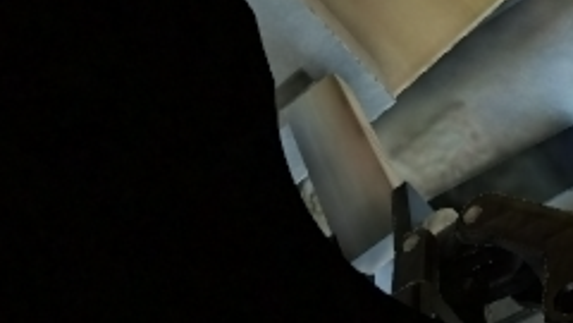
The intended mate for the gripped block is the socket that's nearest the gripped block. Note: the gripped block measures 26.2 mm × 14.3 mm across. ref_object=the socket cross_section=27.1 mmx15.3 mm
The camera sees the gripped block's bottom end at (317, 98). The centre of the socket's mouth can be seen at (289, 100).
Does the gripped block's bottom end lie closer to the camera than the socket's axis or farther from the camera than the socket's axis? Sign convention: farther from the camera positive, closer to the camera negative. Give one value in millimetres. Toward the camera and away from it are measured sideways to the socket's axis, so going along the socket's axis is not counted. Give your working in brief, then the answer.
Leading end at (317, 98), socket at (289, 100)
Gap along the axis ≈ 4.2 mm
Pushed straight in, it lands at (316, 94)
Its miss has a component of 3.3 px closer to the camera
Scale that way ≈ 2.21 px/mm
Offset = 3.3 / 2.21 = 1.5 mm
Answer: -1.5

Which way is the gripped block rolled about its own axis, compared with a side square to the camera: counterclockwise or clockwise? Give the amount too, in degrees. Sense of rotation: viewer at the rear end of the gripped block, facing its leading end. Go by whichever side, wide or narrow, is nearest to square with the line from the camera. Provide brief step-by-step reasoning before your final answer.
Across its leading end, its midline runs from (293, 117) to (341, 79)
Square to the camera, that would run from (288, 112) to (346, 85)
So it's rolled about 19° counterclockwise
Answer: Counterclockwise, 19°

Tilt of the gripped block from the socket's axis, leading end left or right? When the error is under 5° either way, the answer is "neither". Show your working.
Leading end at (317, 98)
50 mm back along its center line: (359, 190)
If it were straight, that would be at (324, 156)
The difference has a component of 34.2 px right
At about 2.91 px/mm, that's 34.2 / 2.91 = 11.8 mm
Its rear end leans asin(11.8 / 50) = 14° that way, so its leading end points left
Answer: Left

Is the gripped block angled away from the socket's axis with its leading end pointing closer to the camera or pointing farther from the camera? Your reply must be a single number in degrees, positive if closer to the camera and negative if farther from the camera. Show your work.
Leading end at (317, 98)
50 mm back along its center line: (359, 190)
If it were straight, that would be at (324, 156)
The difference has a component of 44.0 px farther from the camera
At about 2.55 px/mm, that's 44.0 / 2.55 = 17.3 mm
Its rear end leans asin(17.3 / 50) = 20° that way, so its leading end points closer to the camera
Answer: 20

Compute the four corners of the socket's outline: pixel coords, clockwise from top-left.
(252, 108), (300, 66), (325, 91), (277, 132)

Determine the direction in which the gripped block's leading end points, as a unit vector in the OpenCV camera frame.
[-0.37, -0.62, 0.69]
